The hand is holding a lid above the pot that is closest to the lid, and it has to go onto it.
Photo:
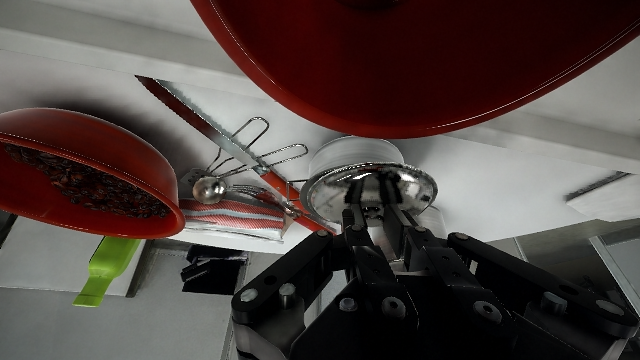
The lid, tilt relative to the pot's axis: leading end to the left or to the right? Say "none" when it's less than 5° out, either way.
none
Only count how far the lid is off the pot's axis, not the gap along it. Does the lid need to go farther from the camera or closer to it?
Farther from the camera, by 19.2 mm.
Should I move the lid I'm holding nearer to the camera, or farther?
I should move it farther.
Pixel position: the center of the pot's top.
[357, 201]
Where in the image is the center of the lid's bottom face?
[369, 199]
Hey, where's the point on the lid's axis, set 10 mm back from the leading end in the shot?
[370, 211]
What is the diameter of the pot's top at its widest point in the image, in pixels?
120
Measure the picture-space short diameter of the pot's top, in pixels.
59
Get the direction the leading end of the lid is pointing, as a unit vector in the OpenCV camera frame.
[0.03, -0.83, 0.56]
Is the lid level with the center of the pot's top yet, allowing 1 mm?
no
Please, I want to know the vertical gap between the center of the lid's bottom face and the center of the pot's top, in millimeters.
9.2
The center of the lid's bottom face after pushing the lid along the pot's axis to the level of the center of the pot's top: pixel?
[368, 189]
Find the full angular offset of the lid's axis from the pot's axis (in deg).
1
